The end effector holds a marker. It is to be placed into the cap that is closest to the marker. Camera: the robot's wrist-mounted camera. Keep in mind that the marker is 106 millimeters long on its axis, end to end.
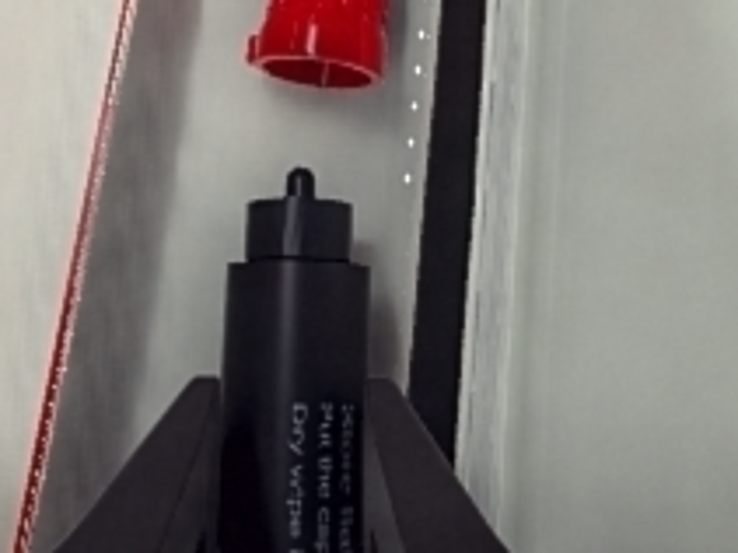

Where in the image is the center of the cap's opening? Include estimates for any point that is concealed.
[317, 73]

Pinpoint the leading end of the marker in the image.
[301, 165]

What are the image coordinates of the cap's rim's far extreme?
[315, 85]

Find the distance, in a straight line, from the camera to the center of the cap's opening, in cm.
12.6 cm

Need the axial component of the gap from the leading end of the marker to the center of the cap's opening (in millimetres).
13.0

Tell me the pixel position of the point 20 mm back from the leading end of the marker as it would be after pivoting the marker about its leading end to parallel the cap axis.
[278, 327]

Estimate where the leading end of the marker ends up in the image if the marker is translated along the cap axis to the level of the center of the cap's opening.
[314, 69]

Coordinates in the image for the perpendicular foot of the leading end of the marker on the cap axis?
[304, 168]

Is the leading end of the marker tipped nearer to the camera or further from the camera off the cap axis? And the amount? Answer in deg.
2° further

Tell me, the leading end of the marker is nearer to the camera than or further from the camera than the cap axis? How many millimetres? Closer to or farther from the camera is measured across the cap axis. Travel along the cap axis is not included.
2.3 mm nearer

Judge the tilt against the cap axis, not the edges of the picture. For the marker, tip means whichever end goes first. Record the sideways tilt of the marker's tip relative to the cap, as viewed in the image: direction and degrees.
Left, 6°

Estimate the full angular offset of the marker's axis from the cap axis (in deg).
7
